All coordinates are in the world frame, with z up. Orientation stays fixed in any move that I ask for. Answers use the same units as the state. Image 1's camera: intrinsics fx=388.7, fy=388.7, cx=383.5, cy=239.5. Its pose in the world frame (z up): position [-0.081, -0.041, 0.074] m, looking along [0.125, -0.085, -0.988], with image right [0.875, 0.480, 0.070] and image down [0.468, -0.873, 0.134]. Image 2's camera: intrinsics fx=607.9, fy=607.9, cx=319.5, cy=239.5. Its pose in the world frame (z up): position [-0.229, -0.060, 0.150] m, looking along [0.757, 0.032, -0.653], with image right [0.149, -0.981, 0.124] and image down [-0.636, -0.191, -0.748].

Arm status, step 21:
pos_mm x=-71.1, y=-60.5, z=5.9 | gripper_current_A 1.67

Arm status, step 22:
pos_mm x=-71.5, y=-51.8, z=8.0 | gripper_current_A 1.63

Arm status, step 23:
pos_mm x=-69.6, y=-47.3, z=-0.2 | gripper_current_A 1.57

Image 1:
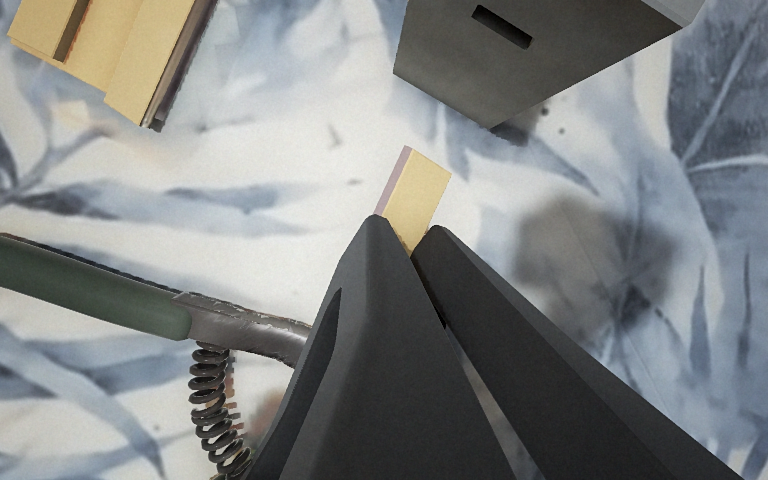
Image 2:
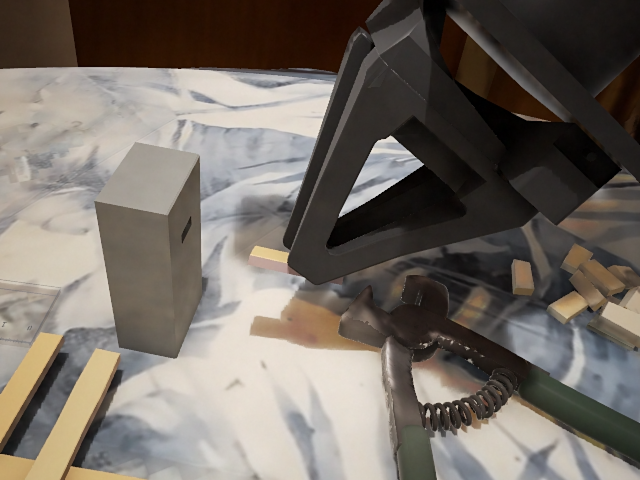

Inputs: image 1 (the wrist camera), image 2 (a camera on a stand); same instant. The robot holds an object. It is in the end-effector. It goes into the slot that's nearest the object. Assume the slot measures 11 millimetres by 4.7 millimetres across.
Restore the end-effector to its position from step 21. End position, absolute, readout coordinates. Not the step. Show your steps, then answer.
Now at x=-69.6, y=-47.3, z=-0.2
Move by x=-1.5, y=-13.2, z=6.1
x: -69.6 - 1.5 = -71.1
y: -47.3 - 13.2 = -60.5
z: -0.2 + 6.1 = 5.9
=> x=-71.1, y=-60.5, z=5.9
